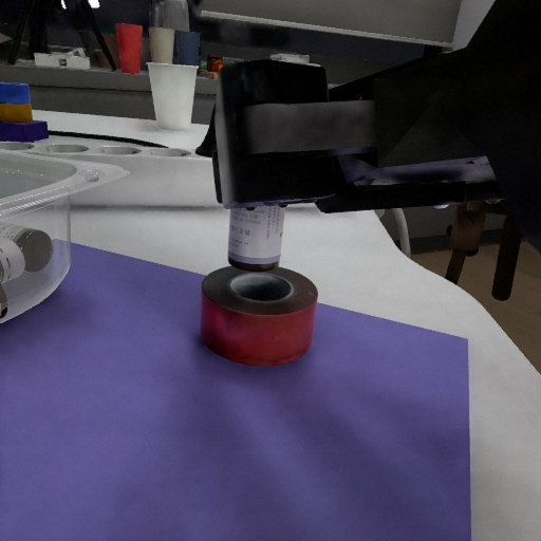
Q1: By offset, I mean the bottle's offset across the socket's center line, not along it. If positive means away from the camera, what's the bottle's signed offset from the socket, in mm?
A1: +5.6 mm
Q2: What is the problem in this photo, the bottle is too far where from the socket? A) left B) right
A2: A
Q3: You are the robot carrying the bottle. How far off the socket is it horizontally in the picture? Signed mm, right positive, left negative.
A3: -4.3 mm
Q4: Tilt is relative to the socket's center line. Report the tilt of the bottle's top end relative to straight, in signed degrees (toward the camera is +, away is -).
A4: -3°
